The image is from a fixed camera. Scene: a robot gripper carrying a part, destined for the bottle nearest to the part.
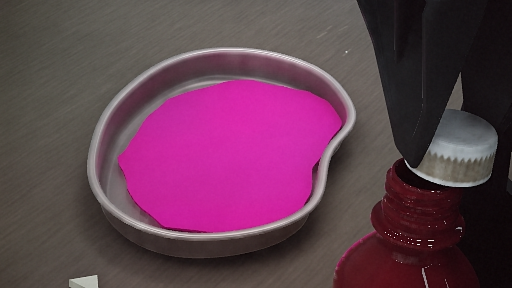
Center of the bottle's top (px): (426, 172)
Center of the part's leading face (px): (447, 165)
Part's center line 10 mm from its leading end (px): (453, 139)
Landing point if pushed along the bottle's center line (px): (446, 172)
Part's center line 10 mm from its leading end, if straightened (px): (452, 140)

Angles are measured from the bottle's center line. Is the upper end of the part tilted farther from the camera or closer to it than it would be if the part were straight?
farther

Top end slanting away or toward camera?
away

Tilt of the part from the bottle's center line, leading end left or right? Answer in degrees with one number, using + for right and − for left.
-1.7

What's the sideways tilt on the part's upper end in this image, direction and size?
Right, 1.7°

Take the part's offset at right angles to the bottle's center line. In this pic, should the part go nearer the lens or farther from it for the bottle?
Nearer
